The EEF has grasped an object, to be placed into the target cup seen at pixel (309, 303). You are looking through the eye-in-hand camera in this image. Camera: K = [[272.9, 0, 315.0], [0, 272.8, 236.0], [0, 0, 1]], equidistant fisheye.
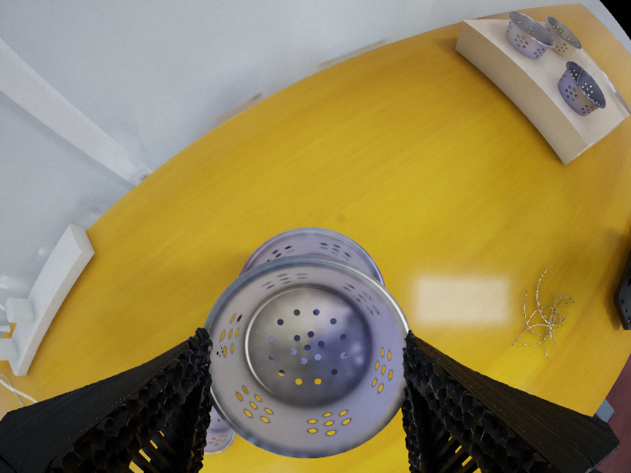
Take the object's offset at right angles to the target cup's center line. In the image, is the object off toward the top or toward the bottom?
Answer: Bottom
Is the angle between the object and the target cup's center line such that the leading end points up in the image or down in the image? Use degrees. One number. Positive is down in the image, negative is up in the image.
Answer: 1
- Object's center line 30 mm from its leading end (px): (306, 361)
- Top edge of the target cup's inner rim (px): (309, 232)
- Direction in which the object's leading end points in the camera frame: [-0.02, 0.24, 0.97]
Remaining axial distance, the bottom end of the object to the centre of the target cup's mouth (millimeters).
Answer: Hard to tell when looking along the axis: roughly 0 to 10 mm. A look from the side would settle it.
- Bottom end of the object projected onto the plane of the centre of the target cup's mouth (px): (308, 346)
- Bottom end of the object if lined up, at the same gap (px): (308, 303)
